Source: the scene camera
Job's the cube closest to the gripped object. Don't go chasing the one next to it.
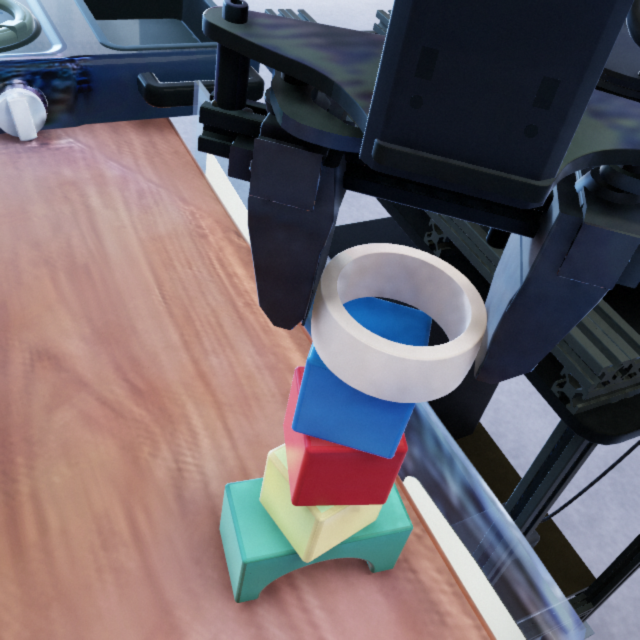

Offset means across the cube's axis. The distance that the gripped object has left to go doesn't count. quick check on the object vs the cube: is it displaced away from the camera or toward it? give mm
toward the camera, 3.5 mm
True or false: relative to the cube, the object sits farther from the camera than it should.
False
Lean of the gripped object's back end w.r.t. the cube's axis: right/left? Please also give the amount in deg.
Left, 0.6 degrees
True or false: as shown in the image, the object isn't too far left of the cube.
True
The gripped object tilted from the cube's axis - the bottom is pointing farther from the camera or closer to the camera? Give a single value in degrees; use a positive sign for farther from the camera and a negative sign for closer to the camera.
-0.8
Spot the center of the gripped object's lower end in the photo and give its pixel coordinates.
[389, 340]
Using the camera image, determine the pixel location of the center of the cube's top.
[373, 334]
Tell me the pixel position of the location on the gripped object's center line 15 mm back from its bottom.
[404, 295]
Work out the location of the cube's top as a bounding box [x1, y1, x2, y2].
[305, 283, 434, 392]
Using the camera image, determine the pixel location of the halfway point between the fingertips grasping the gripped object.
[392, 331]
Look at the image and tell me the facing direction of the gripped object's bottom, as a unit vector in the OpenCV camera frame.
[-0.16, 0.73, 0.66]
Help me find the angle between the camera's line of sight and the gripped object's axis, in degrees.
48.3 degrees
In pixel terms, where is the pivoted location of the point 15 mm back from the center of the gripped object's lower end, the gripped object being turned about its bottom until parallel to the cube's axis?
[404, 296]
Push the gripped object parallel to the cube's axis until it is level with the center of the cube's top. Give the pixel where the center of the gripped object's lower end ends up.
[387, 348]
